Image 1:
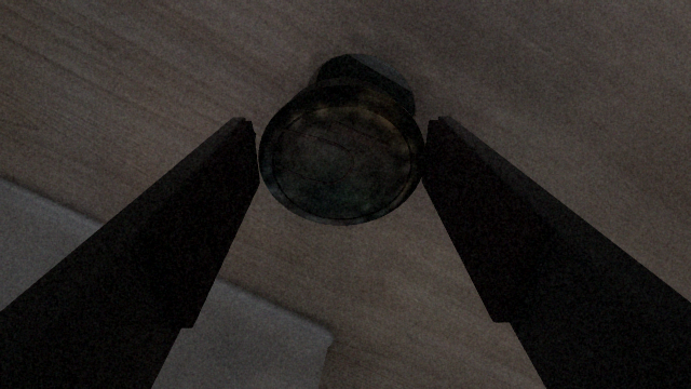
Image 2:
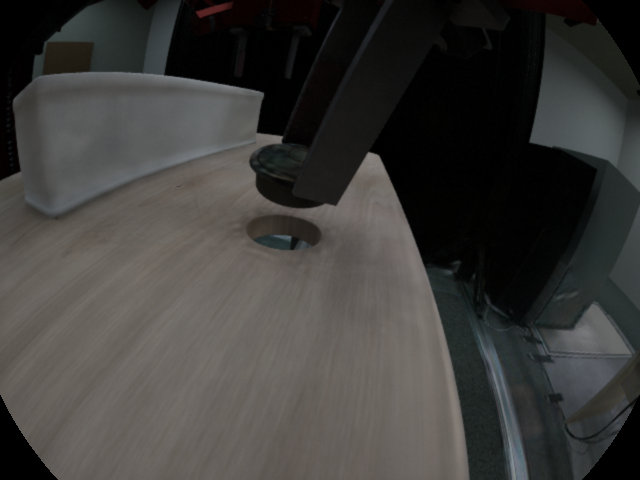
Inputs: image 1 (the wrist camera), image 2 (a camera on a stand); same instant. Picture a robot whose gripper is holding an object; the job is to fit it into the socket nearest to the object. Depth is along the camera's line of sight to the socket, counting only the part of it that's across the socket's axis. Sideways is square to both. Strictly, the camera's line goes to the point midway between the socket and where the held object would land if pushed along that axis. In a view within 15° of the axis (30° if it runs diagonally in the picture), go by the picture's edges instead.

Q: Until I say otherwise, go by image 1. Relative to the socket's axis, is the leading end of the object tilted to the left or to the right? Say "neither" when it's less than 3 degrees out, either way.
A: left
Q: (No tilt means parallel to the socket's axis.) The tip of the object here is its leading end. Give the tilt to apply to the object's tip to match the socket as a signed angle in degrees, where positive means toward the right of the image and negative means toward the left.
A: +14°
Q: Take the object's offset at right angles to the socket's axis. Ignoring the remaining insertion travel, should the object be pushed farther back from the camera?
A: Yes.
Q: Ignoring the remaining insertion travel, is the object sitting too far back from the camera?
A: No.
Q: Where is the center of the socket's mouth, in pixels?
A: x=357, y=113
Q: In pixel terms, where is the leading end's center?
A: x=342, y=141
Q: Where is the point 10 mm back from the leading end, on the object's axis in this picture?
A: x=343, y=158
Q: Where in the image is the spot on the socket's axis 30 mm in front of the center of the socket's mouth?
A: x=339, y=152
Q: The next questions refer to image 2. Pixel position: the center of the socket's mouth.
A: x=284, y=229
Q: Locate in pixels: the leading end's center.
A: x=294, y=185
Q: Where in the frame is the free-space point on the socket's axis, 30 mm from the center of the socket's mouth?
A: x=290, y=180
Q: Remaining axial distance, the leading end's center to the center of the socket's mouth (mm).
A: 27.5 mm
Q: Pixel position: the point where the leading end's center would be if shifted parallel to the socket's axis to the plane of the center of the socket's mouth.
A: x=288, y=230
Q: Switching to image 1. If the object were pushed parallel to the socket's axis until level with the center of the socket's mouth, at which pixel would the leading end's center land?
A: x=359, y=106
